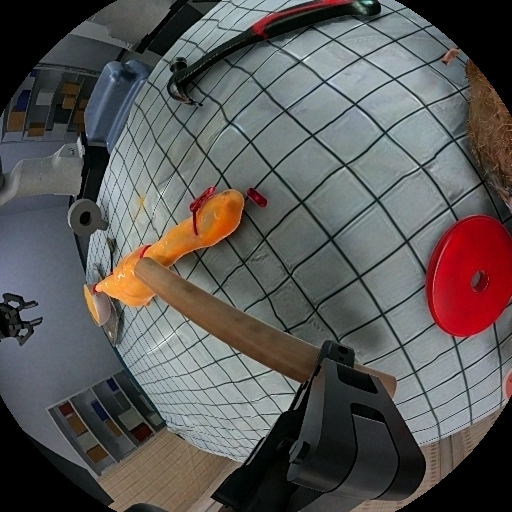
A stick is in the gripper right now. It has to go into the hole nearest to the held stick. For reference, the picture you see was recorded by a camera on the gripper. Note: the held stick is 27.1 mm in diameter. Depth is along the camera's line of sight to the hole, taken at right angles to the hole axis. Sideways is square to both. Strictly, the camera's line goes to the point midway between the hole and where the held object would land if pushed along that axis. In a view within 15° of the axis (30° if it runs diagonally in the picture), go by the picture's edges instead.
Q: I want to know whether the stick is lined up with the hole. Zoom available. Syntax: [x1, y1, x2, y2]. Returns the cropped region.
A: [40, 190, 220, 370]
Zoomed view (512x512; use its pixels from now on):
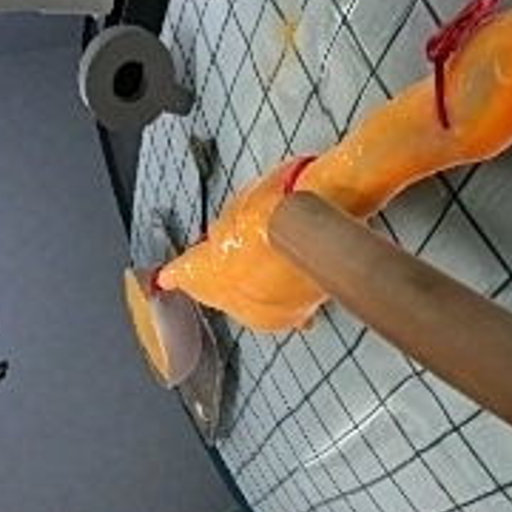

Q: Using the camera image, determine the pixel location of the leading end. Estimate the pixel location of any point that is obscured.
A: (296, 223)

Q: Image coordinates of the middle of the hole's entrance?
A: (131, 82)

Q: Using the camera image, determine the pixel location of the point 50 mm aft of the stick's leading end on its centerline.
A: (380, 283)

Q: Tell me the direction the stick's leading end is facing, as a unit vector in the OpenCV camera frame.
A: [-0.86, -0.34, 0.39]

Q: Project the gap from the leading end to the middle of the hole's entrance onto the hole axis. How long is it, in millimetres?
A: Unclear at this size: probably 252 to 298 mm. A closer look would settle it.

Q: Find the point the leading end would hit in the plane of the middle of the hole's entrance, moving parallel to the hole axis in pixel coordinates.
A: (129, 80)

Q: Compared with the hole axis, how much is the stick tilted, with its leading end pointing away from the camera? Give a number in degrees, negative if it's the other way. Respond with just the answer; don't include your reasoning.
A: -1

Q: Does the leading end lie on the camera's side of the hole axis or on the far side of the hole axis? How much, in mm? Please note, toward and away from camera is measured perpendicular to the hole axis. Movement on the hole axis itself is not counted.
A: Hard to tell from this view: somewhere between 8.0 mm to the camera's side and 2.0 mm to the far side. A closer look or another angle would help.
